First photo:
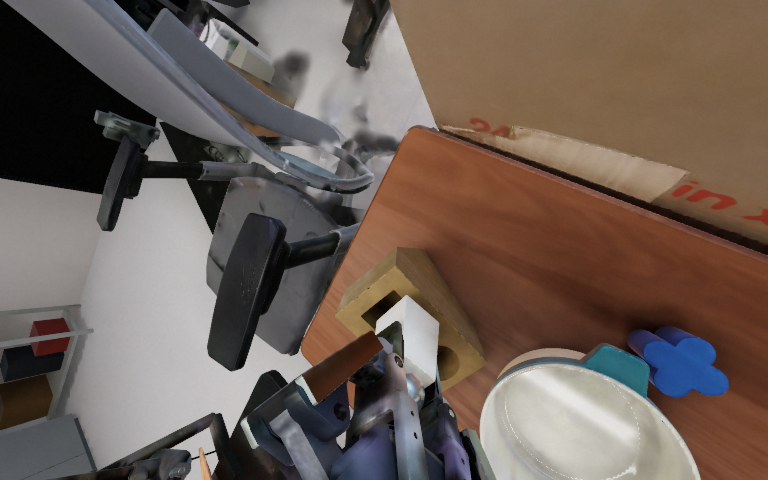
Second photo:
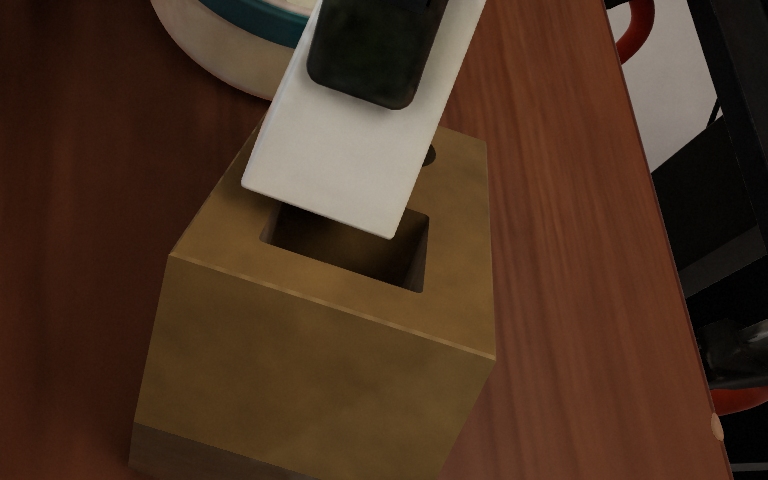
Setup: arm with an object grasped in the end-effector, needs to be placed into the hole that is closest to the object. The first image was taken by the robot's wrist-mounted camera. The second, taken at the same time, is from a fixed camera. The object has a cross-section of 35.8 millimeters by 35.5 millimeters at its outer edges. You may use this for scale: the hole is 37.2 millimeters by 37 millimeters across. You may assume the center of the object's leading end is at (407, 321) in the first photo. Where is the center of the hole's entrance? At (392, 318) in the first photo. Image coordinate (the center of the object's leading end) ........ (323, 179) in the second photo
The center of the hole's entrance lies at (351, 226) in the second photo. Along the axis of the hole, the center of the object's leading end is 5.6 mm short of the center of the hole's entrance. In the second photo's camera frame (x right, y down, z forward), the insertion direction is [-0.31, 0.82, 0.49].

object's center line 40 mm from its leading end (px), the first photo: (404, 358)
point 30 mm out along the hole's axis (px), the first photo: (390, 341)
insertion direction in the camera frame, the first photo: [0.07, -0.29, 0.95]
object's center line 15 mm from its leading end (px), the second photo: (345, 125)
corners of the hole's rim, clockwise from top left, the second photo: (291, 169), (430, 215), (422, 294), (256, 240)
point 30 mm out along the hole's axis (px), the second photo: (391, 111)
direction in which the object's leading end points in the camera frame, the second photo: [-0.38, 0.79, 0.49]
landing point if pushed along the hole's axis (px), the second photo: (316, 199)
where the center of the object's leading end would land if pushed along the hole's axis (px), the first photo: (407, 317)
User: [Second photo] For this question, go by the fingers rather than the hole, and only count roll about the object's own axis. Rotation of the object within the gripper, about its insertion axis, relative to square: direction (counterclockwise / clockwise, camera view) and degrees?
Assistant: counterclockwise, 5°
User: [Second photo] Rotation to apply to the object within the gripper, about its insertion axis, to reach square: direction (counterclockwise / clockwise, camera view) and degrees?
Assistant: clockwise, 5°
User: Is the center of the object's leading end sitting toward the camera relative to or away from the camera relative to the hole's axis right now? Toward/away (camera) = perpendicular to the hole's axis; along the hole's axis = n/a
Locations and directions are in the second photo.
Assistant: away
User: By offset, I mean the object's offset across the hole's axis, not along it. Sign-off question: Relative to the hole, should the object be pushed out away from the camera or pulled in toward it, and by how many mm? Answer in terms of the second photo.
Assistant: In toward the camera, 7.6 mm
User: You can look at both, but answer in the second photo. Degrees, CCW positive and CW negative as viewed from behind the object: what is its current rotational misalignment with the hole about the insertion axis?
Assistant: 5°
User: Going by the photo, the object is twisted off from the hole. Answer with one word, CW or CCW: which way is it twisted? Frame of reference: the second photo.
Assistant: CCW
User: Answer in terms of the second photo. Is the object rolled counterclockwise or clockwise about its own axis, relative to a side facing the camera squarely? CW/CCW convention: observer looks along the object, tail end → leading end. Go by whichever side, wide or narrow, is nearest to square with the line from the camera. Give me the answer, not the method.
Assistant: counterclockwise
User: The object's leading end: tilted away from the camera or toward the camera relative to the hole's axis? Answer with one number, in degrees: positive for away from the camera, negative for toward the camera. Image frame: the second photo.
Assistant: 0
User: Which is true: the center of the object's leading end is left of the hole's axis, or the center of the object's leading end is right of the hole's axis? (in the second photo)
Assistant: left
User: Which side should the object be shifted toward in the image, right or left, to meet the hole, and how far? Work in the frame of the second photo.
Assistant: Right, 9.9 mm
